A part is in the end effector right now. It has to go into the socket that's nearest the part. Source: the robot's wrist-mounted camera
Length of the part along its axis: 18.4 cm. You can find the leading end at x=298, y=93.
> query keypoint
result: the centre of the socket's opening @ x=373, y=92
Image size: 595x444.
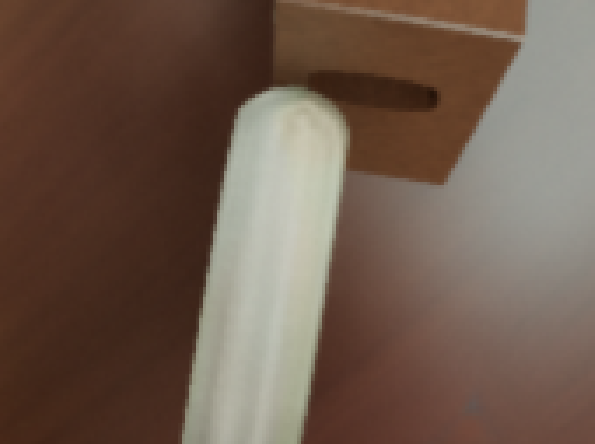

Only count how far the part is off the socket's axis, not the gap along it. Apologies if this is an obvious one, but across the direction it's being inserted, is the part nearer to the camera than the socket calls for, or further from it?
further
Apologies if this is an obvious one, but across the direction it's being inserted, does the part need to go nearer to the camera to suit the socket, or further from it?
nearer
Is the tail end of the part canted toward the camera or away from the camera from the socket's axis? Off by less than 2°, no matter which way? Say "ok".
Toward
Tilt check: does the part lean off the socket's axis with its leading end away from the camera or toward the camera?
Away
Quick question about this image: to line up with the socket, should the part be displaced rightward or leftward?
It should be displaced rightward.
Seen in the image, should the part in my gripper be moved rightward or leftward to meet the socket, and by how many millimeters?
Rightward, 11.5 mm
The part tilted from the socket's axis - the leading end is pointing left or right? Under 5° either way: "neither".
neither
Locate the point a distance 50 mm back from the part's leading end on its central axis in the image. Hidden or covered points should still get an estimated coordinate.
x=245, y=403
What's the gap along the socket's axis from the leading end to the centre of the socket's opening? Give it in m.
0.0013 m
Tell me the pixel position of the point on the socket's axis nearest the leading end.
x=372, y=99
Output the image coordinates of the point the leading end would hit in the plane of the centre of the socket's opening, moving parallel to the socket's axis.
x=299, y=85
